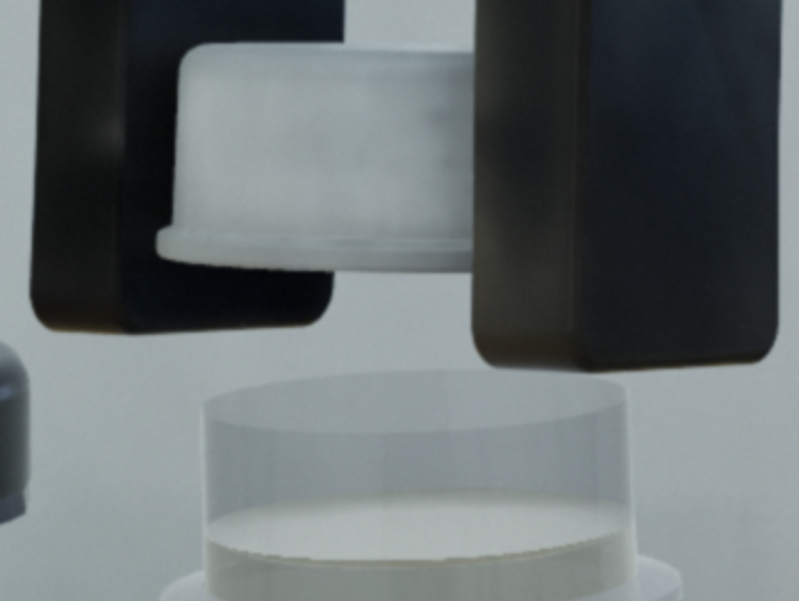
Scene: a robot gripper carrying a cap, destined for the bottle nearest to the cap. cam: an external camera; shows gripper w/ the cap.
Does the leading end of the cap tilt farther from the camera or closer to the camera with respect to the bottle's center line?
Closer

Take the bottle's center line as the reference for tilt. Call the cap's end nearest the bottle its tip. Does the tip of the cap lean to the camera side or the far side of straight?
It leans to the camera side, by 3°.

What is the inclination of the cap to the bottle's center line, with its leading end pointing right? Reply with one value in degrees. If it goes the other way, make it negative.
-3

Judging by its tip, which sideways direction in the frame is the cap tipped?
Left

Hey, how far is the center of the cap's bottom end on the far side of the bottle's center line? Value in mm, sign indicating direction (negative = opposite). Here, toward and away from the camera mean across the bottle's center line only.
0.1

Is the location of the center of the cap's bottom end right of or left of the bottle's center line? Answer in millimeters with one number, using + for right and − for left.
-0.2

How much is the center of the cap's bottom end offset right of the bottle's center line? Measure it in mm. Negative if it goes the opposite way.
-0.2

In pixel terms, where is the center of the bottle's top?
(419, 523)

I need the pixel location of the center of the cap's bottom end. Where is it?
(407, 258)

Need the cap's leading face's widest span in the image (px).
500

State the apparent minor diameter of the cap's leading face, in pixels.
28

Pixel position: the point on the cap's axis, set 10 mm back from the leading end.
(409, 87)

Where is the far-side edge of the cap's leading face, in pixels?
(406, 244)

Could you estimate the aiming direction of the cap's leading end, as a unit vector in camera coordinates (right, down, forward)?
[-0.01, 1.00, -0.02]

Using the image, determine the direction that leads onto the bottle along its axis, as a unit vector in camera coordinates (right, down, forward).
[0.03, 1.00, 0.04]

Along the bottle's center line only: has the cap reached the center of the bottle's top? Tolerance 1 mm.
No

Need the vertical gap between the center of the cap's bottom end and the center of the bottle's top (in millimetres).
15.6

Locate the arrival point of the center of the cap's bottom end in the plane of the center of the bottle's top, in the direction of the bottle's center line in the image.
(416, 523)
